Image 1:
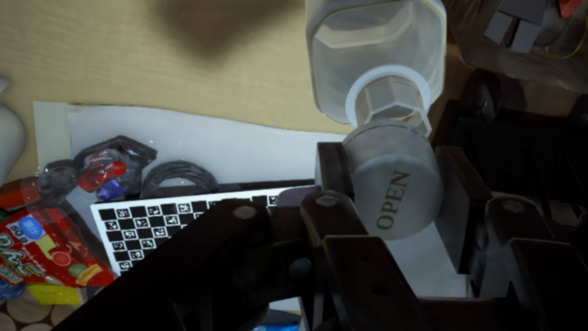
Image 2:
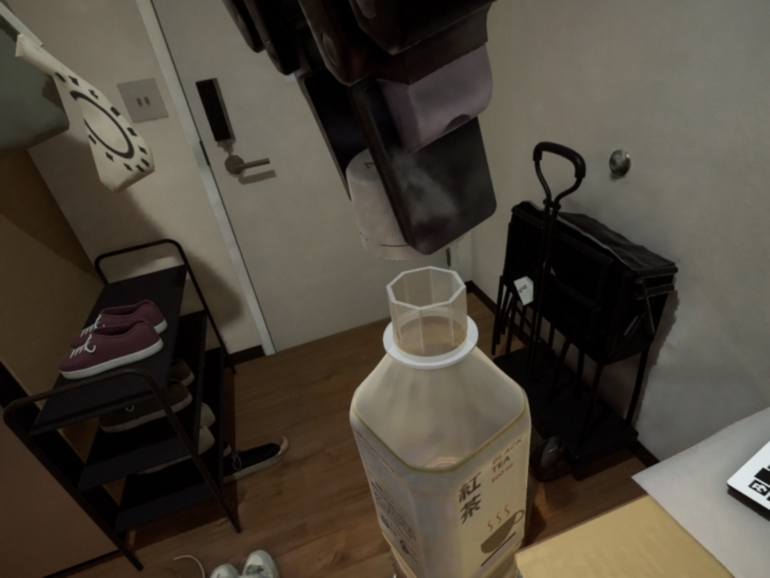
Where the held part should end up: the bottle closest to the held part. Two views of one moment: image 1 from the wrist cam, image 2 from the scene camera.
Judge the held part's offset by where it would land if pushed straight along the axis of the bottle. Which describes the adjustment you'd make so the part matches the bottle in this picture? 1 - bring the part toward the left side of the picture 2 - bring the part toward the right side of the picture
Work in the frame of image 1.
2
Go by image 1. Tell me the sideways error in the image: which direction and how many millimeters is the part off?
Left, 6 mm
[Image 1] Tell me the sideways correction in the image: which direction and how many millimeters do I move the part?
Right, 6 mm
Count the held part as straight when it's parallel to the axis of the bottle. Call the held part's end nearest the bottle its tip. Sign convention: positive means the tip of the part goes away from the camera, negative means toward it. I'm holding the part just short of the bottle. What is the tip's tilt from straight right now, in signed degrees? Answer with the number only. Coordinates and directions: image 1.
7
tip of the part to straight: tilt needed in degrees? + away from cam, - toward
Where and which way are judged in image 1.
-7°
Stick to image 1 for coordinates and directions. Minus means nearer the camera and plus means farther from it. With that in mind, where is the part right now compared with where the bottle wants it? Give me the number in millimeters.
-7 mm
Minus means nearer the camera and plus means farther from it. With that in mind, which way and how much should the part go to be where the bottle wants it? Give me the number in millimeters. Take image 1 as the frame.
+7 mm
